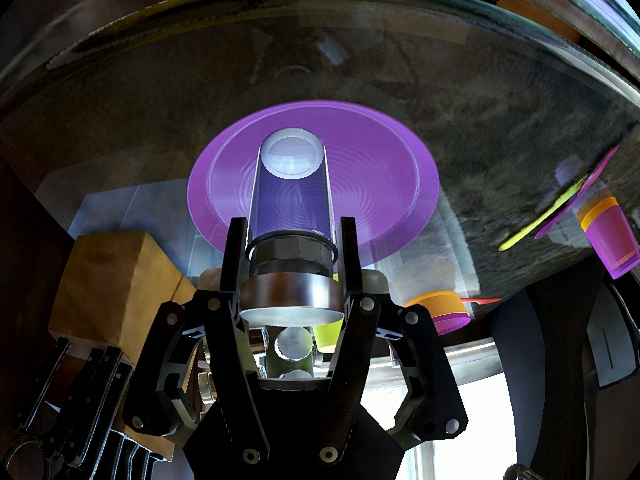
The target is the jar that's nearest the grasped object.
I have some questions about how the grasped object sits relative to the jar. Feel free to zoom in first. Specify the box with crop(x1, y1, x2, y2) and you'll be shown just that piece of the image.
crop(230, 220, 390, 380)
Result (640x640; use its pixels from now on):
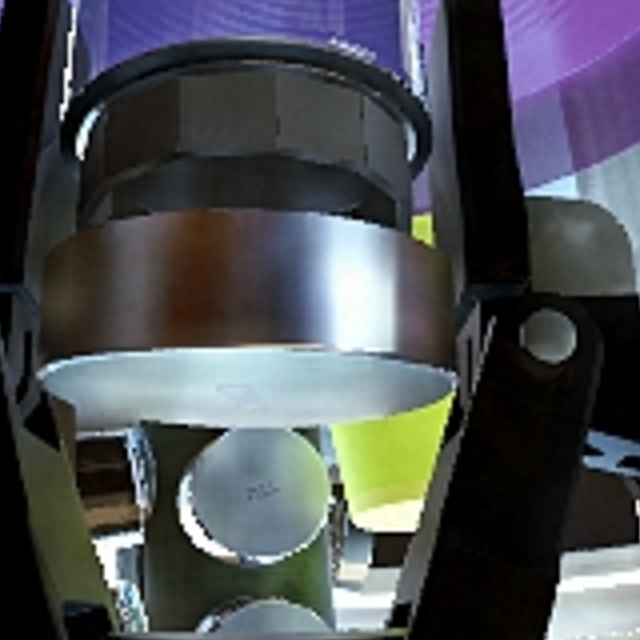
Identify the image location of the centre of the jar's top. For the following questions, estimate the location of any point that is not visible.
(247, 232)
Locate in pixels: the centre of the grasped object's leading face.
(248, 280)
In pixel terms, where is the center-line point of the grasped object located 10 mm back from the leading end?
(247, 372)
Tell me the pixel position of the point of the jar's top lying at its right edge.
(415, 229)
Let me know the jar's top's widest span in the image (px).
335
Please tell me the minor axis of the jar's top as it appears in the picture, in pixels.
151
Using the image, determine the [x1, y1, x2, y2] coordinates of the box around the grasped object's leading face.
[44, 208, 453, 330]
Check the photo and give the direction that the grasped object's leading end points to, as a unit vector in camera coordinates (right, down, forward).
[-0.03, -0.89, 0.46]
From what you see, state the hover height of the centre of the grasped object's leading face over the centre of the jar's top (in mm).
6.5
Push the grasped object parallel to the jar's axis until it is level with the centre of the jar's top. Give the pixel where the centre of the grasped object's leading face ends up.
(247, 225)
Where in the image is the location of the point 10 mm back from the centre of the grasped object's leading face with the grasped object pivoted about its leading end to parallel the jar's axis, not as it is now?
(249, 369)
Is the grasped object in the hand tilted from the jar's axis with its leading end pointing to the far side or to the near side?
near side
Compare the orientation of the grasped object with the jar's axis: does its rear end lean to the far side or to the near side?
far side
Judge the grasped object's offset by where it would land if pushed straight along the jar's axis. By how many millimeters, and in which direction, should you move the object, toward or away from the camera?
1.6 mm away from the camera
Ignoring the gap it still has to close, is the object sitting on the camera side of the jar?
Yes
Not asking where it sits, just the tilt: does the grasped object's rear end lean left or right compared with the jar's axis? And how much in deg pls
1° left
